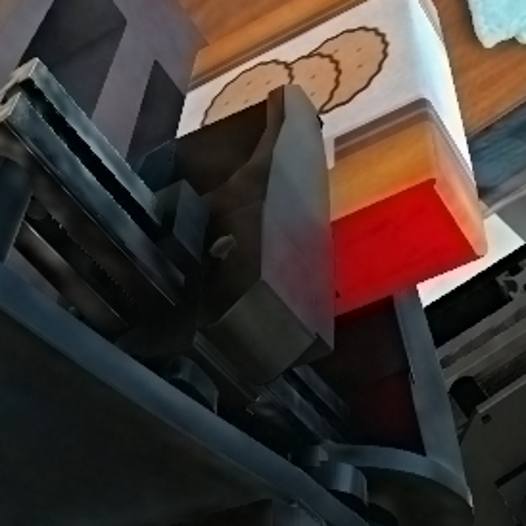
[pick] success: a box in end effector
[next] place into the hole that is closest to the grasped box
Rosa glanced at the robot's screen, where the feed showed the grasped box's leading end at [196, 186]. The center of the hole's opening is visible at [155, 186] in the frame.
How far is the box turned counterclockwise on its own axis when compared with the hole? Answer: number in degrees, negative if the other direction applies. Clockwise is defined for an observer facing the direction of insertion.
0

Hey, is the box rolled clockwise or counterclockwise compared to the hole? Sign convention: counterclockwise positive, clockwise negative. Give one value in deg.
0

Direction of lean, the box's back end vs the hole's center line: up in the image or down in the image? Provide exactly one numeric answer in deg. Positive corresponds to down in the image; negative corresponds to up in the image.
0

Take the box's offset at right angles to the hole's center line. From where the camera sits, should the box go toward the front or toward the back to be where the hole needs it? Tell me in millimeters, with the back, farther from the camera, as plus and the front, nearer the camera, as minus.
+4.9 mm

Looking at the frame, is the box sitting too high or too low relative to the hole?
Too low

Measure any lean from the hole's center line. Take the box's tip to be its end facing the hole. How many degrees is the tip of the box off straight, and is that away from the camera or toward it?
2°, away from the camera

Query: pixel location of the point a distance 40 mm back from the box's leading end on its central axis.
[395, 92]

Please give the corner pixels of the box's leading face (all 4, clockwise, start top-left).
[195, 50], [239, 108], [201, 370], [132, 303]

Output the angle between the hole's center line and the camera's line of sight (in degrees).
63 degrees

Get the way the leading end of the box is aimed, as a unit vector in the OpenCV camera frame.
[-0.87, 0.41, 0.28]

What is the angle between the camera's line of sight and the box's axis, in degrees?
64 degrees

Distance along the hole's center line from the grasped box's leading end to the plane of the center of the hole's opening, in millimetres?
10.0 mm

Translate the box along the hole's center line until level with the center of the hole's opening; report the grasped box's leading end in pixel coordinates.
[151, 207]
